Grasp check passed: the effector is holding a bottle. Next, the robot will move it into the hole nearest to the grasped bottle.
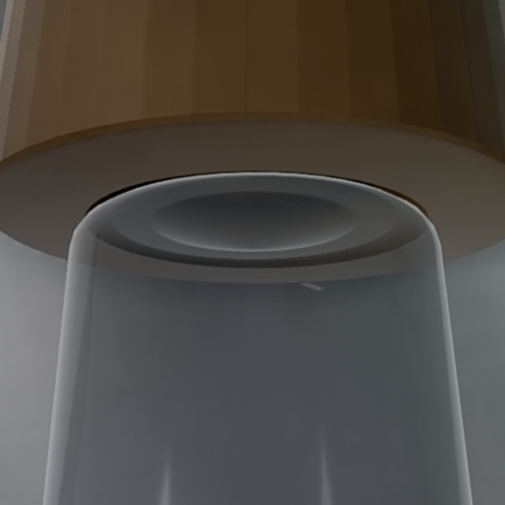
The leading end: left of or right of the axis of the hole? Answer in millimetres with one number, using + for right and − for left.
-0.4
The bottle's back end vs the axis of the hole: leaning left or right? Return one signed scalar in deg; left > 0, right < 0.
-1
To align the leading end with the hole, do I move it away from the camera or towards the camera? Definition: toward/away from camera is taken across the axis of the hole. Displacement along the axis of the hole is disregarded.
Away
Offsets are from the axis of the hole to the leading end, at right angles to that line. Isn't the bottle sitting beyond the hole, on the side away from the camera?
No
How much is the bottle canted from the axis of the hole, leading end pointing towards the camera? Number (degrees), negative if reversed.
0
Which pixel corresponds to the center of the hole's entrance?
(255, 231)
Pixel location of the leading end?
(253, 225)
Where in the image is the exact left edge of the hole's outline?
(88, 230)
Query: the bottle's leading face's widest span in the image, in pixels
334
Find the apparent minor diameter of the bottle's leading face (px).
98
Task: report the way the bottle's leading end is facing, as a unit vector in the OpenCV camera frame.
[0.00, -0.93, 0.37]
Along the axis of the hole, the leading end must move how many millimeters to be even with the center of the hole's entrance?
1.3 mm
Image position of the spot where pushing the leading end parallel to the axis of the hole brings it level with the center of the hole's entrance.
(253, 218)
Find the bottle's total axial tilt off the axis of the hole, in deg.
1
